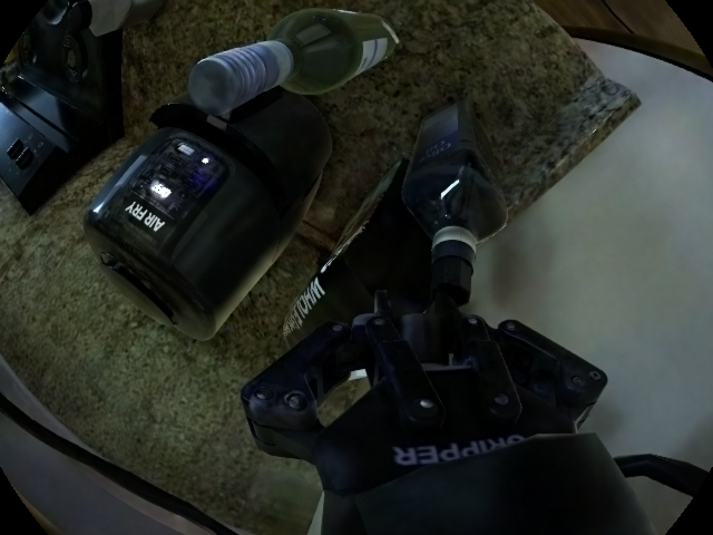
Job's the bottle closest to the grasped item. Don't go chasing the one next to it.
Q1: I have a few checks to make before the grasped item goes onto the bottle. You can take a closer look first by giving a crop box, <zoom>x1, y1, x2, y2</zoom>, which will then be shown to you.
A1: <zoom>340, 220, 530, 410</zoom>
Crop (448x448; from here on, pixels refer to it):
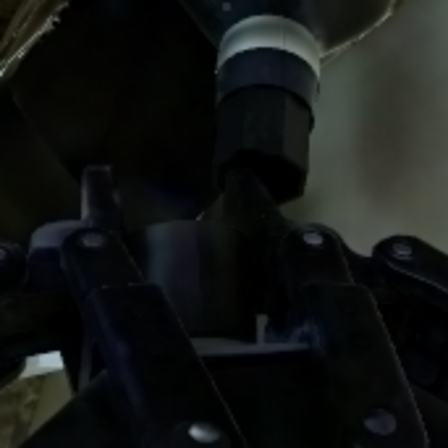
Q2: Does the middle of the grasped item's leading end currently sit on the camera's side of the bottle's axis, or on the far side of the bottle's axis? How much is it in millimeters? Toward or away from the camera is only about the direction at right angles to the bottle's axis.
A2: 5.2 mm to the camera's side
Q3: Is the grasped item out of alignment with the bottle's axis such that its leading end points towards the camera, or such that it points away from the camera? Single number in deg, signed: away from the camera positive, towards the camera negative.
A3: -7
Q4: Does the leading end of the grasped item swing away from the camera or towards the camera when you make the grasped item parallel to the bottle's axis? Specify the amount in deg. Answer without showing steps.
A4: 7° away
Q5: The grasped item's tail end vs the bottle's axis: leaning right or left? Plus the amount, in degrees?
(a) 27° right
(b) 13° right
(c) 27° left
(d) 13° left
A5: b
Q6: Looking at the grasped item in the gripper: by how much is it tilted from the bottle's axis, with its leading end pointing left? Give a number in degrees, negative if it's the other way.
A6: 13
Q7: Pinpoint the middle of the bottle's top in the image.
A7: [259, 180]
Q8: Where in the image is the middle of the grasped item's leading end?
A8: [180, 250]
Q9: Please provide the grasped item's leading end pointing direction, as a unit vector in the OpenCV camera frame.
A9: [0.04, -0.81, 0.59]
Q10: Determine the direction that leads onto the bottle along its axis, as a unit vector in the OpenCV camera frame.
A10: [0.28, -0.73, 0.62]
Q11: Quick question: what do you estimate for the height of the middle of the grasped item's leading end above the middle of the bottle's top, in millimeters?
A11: 27.2
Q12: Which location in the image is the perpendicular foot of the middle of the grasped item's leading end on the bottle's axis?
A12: [249, 270]
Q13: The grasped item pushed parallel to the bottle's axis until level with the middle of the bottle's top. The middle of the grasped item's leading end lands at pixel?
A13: [196, 159]
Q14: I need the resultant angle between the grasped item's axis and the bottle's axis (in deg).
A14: 14
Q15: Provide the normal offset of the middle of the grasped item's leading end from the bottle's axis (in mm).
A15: 17.8
